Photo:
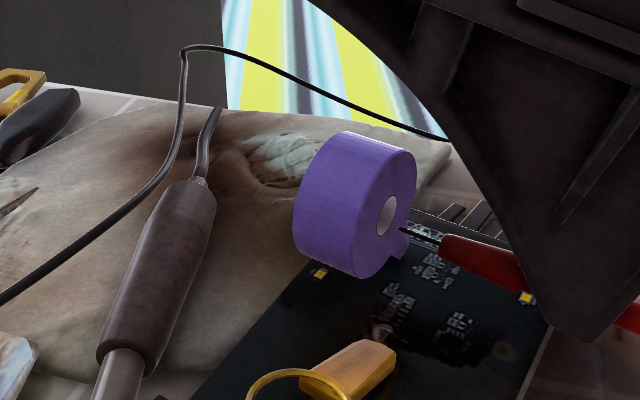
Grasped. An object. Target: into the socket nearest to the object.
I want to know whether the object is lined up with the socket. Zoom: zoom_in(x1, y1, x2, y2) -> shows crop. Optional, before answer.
zoom_in(340, 140, 520, 320)
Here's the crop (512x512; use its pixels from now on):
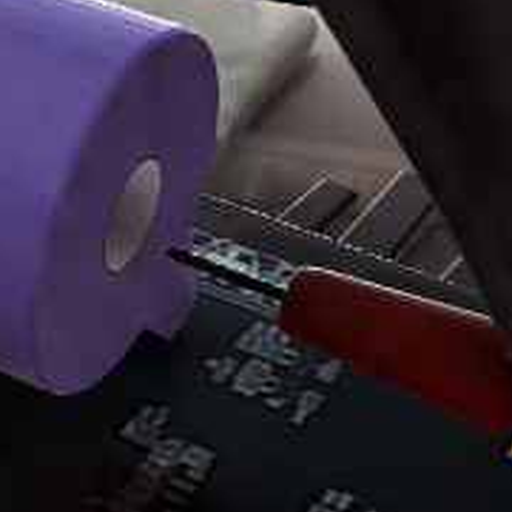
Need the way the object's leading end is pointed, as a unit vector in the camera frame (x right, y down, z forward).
[-0.89, -0.34, 0.29]
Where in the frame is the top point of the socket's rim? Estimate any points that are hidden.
[154, 160]
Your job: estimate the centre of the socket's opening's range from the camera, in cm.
17.5 cm
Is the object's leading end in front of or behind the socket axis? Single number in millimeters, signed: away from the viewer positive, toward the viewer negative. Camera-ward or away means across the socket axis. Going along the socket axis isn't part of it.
5.3
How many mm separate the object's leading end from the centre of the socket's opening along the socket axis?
1.9 mm
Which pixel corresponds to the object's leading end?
[160, 248]
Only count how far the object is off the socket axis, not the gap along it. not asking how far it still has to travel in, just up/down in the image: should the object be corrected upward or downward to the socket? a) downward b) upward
b
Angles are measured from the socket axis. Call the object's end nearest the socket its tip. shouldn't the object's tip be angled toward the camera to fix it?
no
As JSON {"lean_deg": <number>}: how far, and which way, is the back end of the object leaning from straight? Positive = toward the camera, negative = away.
{"lean_deg": -9}
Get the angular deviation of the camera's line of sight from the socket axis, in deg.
70°
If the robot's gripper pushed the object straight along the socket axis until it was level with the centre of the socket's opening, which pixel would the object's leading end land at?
[142, 242]
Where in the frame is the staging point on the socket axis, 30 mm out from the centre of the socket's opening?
[431, 327]
